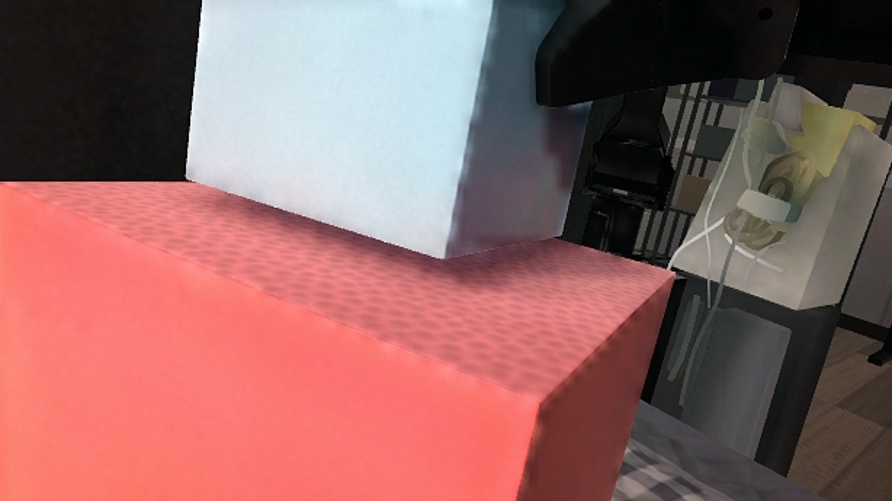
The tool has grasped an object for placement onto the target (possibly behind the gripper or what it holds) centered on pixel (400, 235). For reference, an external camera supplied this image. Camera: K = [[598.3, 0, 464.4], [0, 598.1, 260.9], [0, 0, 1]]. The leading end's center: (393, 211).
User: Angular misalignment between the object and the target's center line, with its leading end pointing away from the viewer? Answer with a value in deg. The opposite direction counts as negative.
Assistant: -1

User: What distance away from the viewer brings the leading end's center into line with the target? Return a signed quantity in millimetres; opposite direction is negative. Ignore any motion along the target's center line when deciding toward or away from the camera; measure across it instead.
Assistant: -7.6

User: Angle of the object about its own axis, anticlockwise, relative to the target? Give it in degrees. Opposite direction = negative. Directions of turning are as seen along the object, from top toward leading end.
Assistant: 0
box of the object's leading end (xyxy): [183, 180, 562, 262]
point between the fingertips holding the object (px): (405, 66)
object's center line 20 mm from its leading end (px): (409, 119)
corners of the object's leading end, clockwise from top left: (183, 180), (366, 183), (562, 236), (442, 262)
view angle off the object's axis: 81 degrees
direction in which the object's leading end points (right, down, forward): [-0.20, 0.96, 0.21]
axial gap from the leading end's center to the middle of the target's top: 3.3 mm
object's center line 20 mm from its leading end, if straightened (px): (409, 119)
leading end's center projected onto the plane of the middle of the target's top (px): (390, 226)
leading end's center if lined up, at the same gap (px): (402, 219)
